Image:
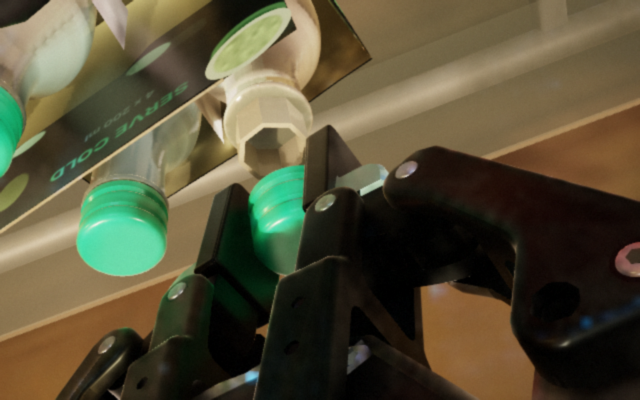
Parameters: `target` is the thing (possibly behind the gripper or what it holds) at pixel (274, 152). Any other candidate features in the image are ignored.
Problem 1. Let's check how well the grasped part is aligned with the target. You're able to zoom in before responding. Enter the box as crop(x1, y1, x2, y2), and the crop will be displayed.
crop(200, 90, 370, 260)
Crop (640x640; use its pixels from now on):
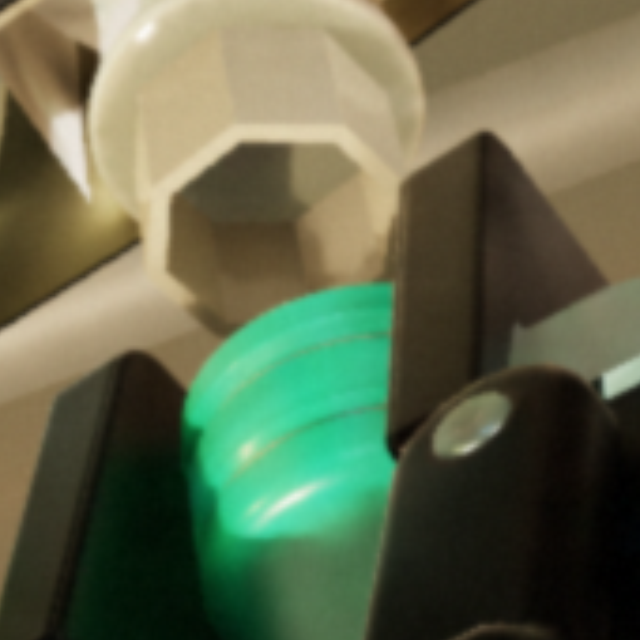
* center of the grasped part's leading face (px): (360, 415)
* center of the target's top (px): (279, 234)
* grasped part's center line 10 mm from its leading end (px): (381, 519)
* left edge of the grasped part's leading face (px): (181, 450)
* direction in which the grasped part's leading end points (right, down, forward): [-0.17, -0.70, 0.69]
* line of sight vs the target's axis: 36 degrees
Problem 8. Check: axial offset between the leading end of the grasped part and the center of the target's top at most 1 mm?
no
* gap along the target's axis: 14.0 mm
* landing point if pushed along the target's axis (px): (334, 295)
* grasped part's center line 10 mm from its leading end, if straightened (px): (380, 510)
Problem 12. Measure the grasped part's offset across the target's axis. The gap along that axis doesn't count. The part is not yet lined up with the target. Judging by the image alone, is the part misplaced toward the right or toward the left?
Toward the right
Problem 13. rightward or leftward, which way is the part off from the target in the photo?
rightward
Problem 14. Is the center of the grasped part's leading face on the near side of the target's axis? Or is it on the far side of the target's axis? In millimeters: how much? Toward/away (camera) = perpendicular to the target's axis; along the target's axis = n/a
far side, 6.5 mm
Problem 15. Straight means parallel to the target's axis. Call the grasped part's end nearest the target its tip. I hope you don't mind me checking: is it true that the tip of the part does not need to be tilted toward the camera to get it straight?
Yes
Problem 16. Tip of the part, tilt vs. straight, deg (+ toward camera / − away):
5°
